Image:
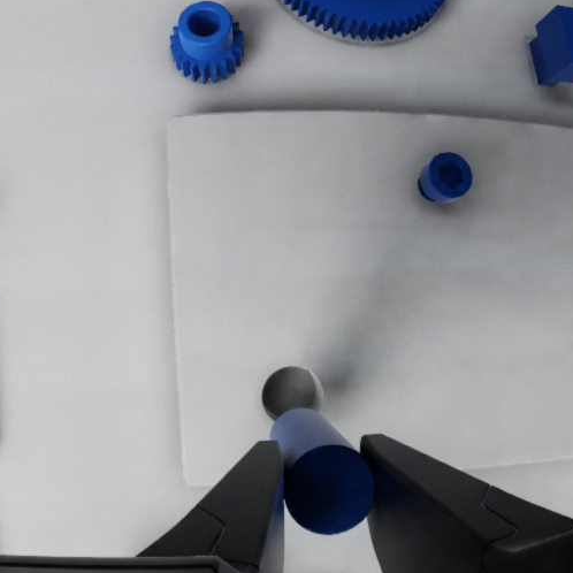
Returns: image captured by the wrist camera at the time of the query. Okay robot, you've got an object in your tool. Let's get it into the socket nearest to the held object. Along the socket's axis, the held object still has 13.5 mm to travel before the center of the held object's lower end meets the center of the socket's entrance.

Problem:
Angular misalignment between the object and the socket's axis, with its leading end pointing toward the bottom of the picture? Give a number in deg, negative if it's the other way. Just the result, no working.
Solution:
2
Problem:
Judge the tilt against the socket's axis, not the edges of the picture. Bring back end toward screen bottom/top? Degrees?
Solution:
Toward screen bottom, 2°
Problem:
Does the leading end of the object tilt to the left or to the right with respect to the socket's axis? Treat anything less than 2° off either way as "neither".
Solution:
neither
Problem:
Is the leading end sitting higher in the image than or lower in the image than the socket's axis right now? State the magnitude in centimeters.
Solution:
0.91 cm lower
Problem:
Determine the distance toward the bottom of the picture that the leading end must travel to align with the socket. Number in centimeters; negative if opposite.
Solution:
-0.91
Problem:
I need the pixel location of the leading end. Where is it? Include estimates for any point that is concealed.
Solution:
[300, 439]
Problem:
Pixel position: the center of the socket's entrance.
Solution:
[292, 396]
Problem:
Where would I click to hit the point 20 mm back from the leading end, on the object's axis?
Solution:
[310, 455]
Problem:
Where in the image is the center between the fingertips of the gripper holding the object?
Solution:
[312, 464]
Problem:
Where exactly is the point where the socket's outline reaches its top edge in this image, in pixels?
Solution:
[293, 365]
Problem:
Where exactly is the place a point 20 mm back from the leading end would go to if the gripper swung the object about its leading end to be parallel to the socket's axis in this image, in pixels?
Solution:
[310, 457]
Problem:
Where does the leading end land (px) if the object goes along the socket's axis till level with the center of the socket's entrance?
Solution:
[295, 429]
